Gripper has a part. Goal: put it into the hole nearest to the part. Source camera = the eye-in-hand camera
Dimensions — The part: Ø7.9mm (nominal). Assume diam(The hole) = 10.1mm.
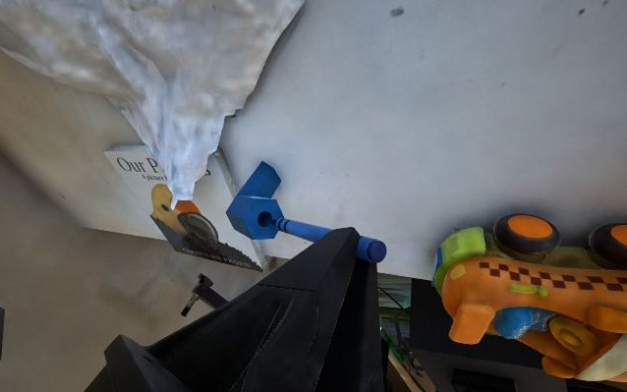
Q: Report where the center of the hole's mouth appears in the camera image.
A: (264, 219)
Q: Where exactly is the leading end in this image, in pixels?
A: (273, 222)
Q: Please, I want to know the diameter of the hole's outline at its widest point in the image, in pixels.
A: 16 px
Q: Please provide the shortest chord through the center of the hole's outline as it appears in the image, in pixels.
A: 14 px
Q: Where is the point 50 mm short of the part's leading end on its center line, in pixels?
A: (317, 234)
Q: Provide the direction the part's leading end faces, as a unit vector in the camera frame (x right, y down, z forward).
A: [-0.39, -0.04, 0.92]
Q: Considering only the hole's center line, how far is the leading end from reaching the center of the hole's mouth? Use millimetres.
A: 0.8 mm
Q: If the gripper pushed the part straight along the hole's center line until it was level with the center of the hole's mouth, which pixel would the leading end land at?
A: (272, 221)
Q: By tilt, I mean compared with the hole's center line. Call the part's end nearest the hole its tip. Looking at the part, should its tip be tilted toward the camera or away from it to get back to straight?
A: toward
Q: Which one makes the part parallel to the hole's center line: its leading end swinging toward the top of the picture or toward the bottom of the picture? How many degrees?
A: Up, 1°
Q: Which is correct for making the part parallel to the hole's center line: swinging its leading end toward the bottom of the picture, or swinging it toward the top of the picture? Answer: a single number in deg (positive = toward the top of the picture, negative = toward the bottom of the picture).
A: 1
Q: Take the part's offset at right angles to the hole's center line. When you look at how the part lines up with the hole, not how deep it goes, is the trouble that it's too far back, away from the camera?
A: Yes
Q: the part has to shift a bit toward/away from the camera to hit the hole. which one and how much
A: toward, 5.8 mm
